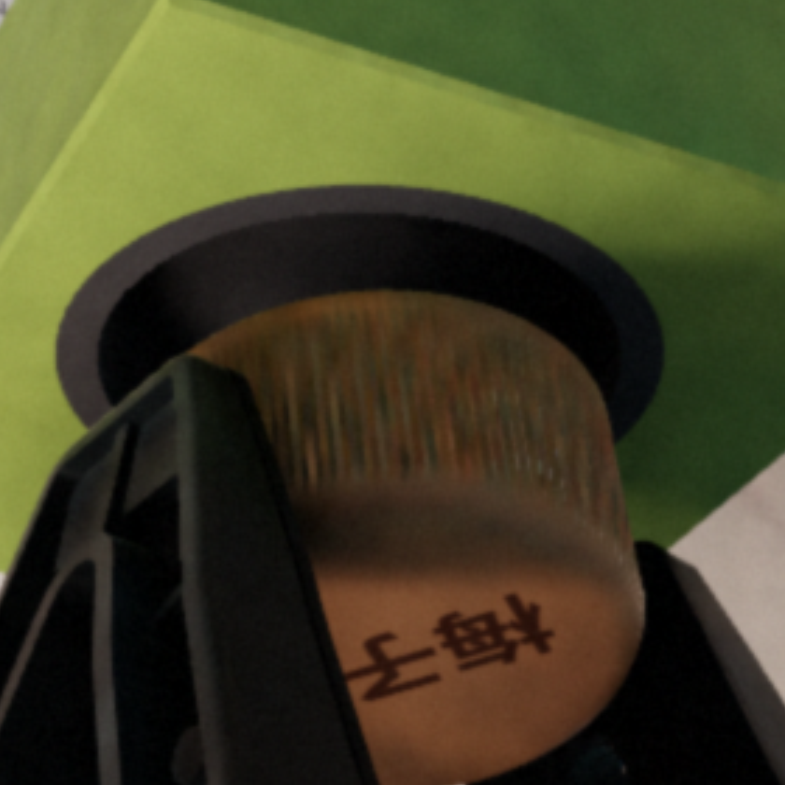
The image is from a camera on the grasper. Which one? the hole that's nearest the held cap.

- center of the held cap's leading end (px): (365,456)
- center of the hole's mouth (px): (357,369)
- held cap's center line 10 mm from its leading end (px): (380,591)
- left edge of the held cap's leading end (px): (121,472)
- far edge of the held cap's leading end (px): (369,603)
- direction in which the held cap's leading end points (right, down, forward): [-0.05, -0.65, 0.76]
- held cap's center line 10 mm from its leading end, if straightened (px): (367,604)
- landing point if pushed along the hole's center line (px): (363,374)

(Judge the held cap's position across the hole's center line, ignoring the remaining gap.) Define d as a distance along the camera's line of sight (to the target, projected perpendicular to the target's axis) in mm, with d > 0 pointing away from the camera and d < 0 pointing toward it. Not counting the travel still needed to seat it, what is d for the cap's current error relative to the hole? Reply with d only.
0.6

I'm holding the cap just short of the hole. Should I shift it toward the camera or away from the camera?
I should shift it toward the camera.

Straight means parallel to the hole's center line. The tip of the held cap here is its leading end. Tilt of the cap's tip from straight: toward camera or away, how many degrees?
Away, 8°

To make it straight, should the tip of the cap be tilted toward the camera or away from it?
The tip should be tilted 8° toward the camera.

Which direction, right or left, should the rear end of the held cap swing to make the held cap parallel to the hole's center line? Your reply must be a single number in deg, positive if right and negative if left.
-4

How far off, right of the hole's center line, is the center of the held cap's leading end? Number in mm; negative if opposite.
0.4
